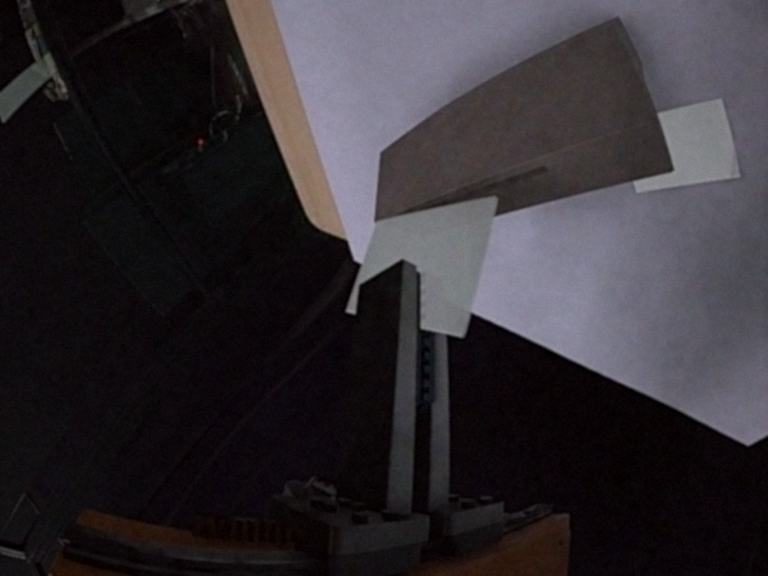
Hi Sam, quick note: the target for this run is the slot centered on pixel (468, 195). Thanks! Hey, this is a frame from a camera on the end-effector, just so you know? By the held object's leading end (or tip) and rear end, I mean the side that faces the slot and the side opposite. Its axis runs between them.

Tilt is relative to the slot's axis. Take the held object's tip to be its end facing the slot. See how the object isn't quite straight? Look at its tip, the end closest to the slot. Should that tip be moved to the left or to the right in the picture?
Left

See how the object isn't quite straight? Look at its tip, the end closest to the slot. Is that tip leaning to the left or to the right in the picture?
Right

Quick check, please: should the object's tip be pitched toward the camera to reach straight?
Yes

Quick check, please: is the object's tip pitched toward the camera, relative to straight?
No

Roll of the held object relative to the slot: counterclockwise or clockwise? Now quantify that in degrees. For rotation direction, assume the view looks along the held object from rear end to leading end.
1 degree clockwise

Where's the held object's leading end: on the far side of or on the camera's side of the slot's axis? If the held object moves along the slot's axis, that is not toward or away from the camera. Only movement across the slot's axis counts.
Camera's side

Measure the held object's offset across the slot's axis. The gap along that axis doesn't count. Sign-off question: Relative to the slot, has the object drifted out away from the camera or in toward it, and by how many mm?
In toward the camera, 2.9 mm
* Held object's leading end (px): (426,210)
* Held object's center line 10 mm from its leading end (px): (418,236)
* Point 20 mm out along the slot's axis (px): (468,248)
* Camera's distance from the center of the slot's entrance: 12.4 cm
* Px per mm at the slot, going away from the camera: 1.2
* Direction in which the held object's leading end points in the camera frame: [0.29, -0.94, 0.16]
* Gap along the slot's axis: 7.7 mm
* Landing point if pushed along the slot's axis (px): (427,190)
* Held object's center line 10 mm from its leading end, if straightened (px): (425,237)
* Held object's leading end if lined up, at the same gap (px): (468,214)
